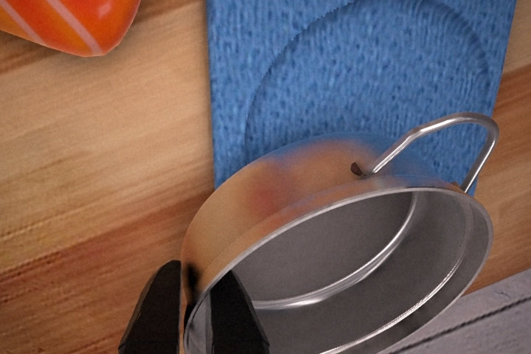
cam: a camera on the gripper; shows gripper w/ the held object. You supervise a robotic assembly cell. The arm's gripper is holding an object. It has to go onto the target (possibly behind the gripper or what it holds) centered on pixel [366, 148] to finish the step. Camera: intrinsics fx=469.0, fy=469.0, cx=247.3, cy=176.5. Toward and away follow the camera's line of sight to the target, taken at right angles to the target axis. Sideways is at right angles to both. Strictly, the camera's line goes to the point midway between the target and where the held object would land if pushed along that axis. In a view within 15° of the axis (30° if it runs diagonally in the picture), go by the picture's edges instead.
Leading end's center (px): (306, 230)
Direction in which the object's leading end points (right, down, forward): [-0.28, -0.66, 0.69]
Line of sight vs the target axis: 39.3°
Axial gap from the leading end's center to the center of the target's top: 11 mm
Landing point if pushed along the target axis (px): (296, 213)
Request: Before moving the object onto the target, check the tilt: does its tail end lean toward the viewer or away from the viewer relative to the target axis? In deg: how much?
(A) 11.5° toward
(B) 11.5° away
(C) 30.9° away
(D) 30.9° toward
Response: B
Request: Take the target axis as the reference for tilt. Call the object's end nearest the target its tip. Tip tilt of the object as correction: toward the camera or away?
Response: As correction, the tip should be tilted 11.5° away from the camera.
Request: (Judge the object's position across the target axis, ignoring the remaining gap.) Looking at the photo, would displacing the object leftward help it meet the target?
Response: No
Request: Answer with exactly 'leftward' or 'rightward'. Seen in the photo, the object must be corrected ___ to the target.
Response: rightward
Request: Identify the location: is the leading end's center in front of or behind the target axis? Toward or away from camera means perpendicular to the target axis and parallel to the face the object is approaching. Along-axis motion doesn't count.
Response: Behind
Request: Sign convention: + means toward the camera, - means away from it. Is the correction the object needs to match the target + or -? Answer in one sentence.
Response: The correction is +.
